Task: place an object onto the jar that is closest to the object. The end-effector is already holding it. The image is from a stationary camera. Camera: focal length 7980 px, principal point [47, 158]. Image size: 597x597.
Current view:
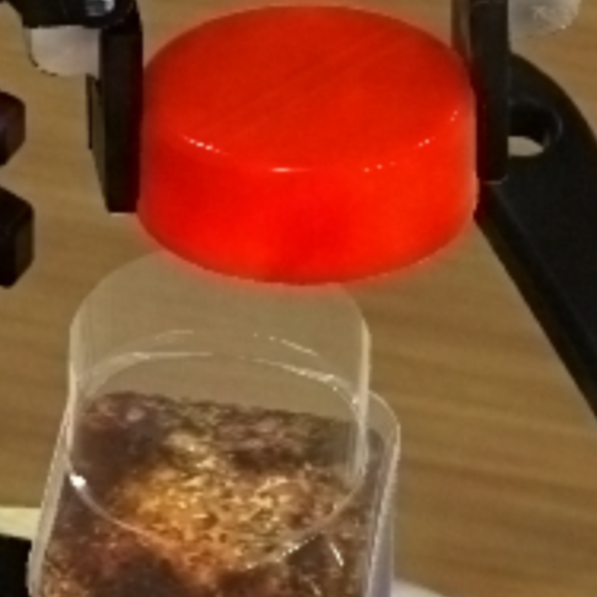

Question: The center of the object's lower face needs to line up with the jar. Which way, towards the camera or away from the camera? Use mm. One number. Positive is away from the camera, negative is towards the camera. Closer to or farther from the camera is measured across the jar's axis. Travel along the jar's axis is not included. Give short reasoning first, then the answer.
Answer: Lower end at [305, 196], jar at [219, 345]
Gap along the axis ≈ 27.8 mm
Pushed straight on, it lands at [299, 318]
Its miss has a component of 30.8 px away from the camera
Scale that way ≈ 4.09 px/mm
Offset = 30.8 / 4.09 = 7.5 mm
So: -7.5
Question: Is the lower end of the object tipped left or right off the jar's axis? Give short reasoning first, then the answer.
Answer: Lower end at [305, 196]
20 mm back along its center line: [304, 92]
If it were straight, that would be at [309, 106]
The difference has a component of 4.8 px left
At about 6.09 px/mm, that's 4.8 / 6.09 = 0.8 mm
Its rear end leans asin(0.8 / 20) = 2° that way, so its lower end points right
So: Right
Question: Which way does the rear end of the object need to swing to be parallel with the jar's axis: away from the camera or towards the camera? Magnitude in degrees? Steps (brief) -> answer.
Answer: If it were straight, the object would be seen about 48° from end-on
It's seen about 59° from end-on
Its rear end leans 59 - 48 = 11° away from the camera, so its lower end points towards the camera
So: Towards, 11°
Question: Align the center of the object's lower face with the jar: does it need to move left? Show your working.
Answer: Lower end at [305, 196], jar at [219, 345]
Gap along the axis ≈ 27.8 mm
Pushed straight on, it lands at [299, 318]
Its miss has a component of 78.8 px right
Scale that way ≈ 5.96 px/mm
Offset = 78.8 / 5.96 = 13.2 mm
So: Yes
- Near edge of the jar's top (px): [215, 451]
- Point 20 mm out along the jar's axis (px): [222, 258]
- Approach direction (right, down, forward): [-0.01, 0.74, 0.67]
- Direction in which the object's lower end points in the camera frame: [0.02, 0.86, 0.51]
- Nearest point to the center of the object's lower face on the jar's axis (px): [224, 223]
